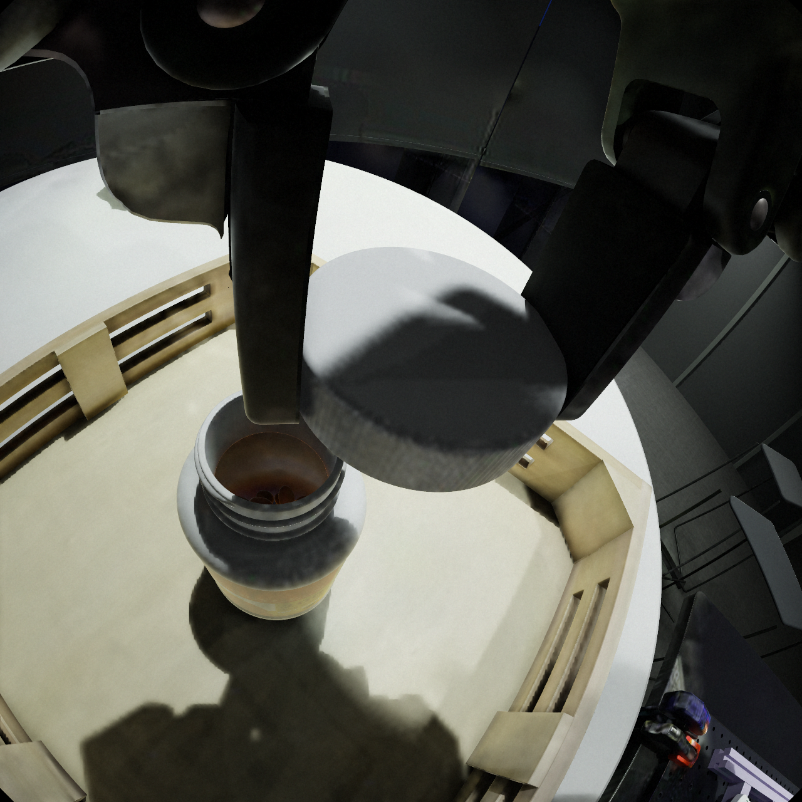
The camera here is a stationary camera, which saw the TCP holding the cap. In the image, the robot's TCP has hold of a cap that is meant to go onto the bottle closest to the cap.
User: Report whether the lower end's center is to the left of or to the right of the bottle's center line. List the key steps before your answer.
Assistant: Lower end at (420, 373), bottle at (271, 441)
Gap along the axis ≈ 35.4 mm
Pushed straight on, it lands at (371, 480)
Its miss has a component of 106.8 px to the right
Scale that way ≈ 4.37 px/mm
Offset = 106.8 / 4.37 = 24.4 mm
=> right
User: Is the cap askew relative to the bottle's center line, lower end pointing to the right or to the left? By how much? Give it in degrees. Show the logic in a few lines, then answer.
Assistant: Lower end at (420, 373)
10 mm back along its center line: (439, 327)
If it were straight, that would be at (442, 325)
The difference has a component of 2.8 px to the left
At about 6.96 px/mm, that's 2.8 / 6.96 = 0.4 mm
Its rear end leans asin(0.4 / 10) = 2° that way, so its lower end points to the right
=> right, 2°
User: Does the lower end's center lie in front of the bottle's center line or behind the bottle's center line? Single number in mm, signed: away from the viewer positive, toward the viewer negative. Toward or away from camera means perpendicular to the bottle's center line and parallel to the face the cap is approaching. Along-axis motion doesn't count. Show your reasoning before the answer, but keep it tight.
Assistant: Lower end at (420, 373), bottle at (271, 441)
Gap along the axis ≈ 35.4 mm
Pushed straight on, it lands at (371, 480)
Its miss has a component of 16.0 px toward the viewer
Scale that way ≈ 3.74 px/mm
Offset = 16.0 / 3.74 = 4.3 mm
=> -4.3
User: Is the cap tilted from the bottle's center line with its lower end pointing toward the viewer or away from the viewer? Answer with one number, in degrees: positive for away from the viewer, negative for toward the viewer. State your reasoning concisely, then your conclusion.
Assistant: Lower end at (420, 373)
10 mm back along its center line: (439, 327)
If it were straight, that would be at (442, 325)
The difference has a component of 2.1 px toward the viewer
At about 4.26 px/mm, that's 2.1 / 4.26 = 0.5 mm
Its rear end leans asin(0.5 / 10) = 3° that way, so its lower end points away from the viewer
=> 3
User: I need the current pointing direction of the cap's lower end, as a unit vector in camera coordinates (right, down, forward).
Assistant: [-0.23, 0.60, 0.76]
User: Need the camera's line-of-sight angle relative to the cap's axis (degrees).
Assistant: 45°
